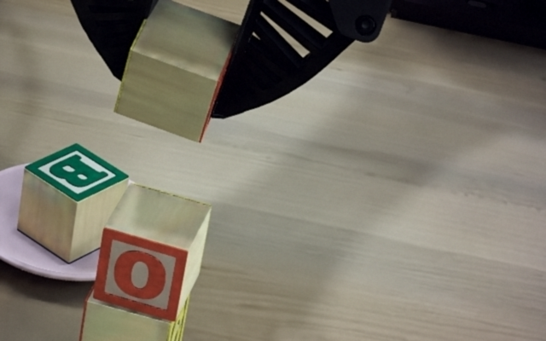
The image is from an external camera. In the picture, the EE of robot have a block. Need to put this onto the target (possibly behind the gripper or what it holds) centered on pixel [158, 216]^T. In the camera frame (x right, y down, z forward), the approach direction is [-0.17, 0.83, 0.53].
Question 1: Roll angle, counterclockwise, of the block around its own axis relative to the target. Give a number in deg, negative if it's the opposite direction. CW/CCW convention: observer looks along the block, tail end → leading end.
+2

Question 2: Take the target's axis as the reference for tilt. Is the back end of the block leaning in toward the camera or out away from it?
toward

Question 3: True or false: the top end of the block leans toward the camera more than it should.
True

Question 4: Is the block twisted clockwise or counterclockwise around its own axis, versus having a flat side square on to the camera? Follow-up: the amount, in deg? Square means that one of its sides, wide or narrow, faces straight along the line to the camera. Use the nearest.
5 degrees clockwise

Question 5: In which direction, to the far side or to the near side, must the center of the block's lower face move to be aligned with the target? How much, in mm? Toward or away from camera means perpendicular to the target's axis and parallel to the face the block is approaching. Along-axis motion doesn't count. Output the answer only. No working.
19 mm to the near side

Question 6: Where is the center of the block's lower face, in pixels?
[169, 100]

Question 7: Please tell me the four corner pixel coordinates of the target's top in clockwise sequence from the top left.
[130, 181], [212, 204], [188, 252], [102, 227]

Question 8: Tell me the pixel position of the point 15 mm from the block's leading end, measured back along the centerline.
[178, 68]

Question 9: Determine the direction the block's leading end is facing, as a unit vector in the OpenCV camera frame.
[-0.24, 0.67, 0.70]

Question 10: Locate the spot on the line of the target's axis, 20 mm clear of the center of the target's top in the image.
[167, 165]

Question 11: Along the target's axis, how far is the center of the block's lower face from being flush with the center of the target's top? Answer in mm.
33 mm

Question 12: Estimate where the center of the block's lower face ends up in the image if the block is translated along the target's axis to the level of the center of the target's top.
[155, 183]

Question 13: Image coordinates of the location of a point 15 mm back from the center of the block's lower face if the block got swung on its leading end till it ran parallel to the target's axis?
[175, 61]
